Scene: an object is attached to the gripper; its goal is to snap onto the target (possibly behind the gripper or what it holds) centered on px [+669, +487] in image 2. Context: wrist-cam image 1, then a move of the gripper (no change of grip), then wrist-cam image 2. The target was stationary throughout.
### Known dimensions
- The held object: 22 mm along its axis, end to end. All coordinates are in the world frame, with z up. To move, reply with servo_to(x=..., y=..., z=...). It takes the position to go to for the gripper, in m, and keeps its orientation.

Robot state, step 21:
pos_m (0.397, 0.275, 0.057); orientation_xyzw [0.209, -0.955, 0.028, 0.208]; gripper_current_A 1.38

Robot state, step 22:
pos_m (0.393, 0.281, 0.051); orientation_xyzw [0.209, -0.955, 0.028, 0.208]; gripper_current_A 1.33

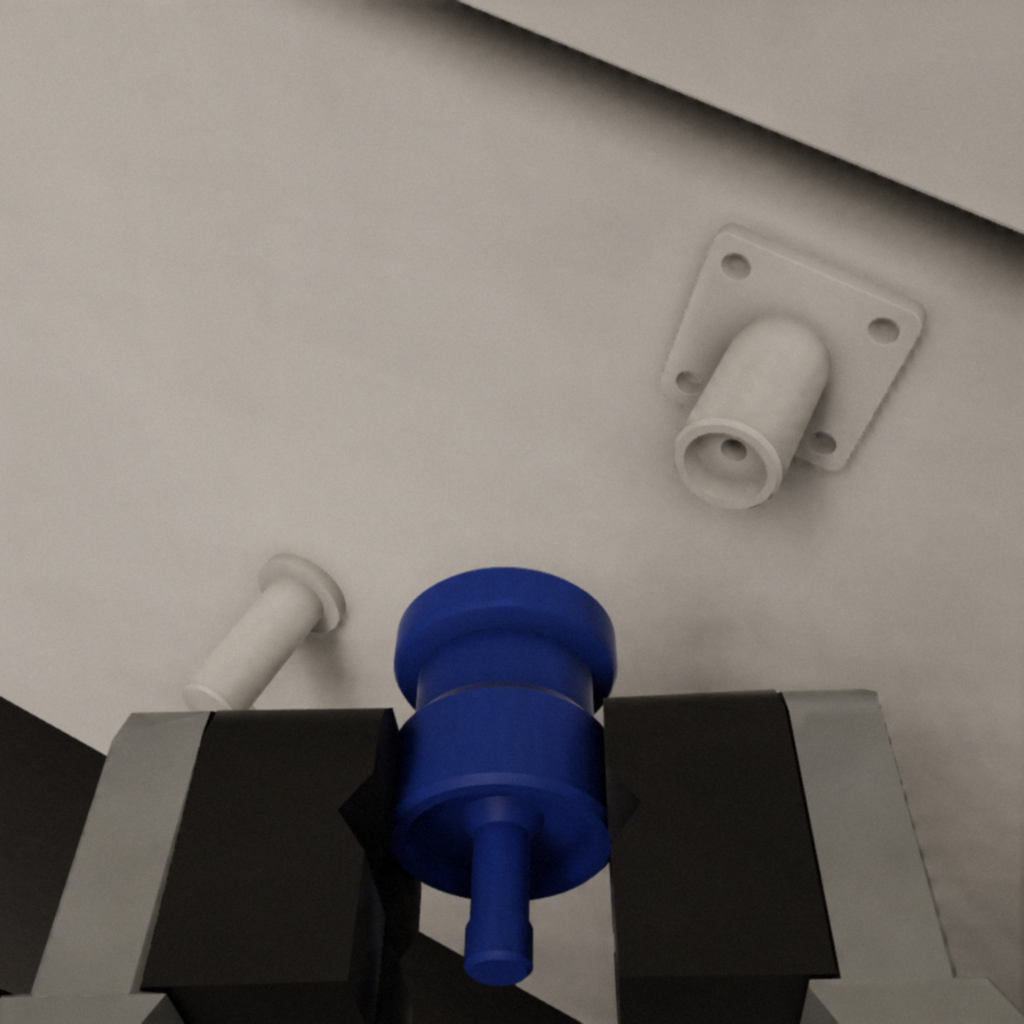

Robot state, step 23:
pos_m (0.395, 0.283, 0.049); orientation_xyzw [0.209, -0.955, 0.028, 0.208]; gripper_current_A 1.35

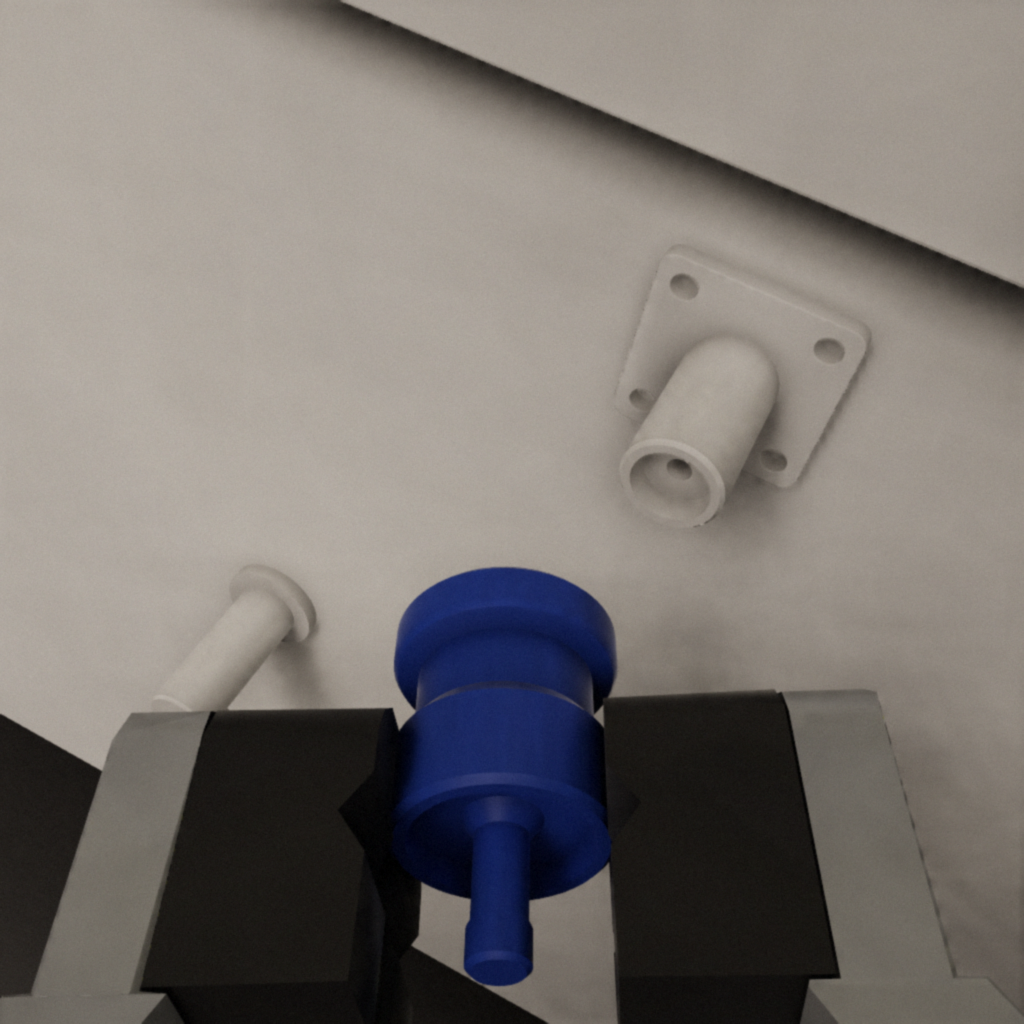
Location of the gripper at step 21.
(0.397, 0.275, 0.057)
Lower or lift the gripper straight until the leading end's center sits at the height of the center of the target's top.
servo_to(x=0.395, y=0.283, z=0.031)
